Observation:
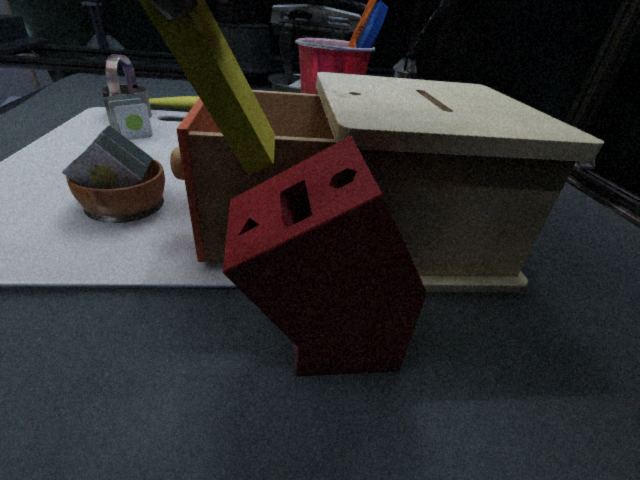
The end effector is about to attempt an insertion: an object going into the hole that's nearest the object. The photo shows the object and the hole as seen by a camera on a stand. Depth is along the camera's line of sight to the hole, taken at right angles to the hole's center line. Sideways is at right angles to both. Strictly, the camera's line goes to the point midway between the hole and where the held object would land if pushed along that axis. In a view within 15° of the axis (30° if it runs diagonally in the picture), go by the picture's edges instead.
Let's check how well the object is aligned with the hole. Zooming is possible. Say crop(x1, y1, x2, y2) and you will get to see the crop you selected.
crop(140, 0, 410, 270)
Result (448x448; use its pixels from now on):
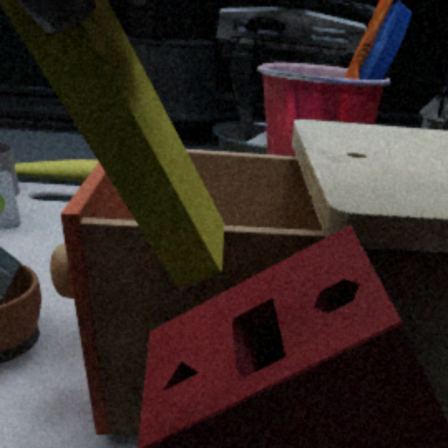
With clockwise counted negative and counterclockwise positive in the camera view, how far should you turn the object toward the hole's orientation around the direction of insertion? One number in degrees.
+4°
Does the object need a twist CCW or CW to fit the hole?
It needs a 4° twist CCW.
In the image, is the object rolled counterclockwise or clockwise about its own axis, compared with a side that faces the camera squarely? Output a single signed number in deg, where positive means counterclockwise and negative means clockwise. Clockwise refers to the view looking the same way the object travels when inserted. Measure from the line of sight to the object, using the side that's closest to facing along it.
-15
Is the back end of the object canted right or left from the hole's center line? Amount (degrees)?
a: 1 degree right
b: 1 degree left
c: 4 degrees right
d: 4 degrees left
c
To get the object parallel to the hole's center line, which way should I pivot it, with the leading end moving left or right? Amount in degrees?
4 degrees right
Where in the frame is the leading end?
(204, 256)
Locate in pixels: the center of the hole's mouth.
(256, 336)
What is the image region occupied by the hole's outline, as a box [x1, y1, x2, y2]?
[231, 297, 285, 380]
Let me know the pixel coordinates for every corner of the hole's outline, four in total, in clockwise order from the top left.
(231, 319), (272, 297), (285, 356), (237, 380)
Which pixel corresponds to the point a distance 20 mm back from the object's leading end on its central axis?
(156, 172)
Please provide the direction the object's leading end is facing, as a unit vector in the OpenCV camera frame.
[0.38, 0.69, 0.61]
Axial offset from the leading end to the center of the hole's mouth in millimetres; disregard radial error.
24 mm
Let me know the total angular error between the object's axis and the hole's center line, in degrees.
4
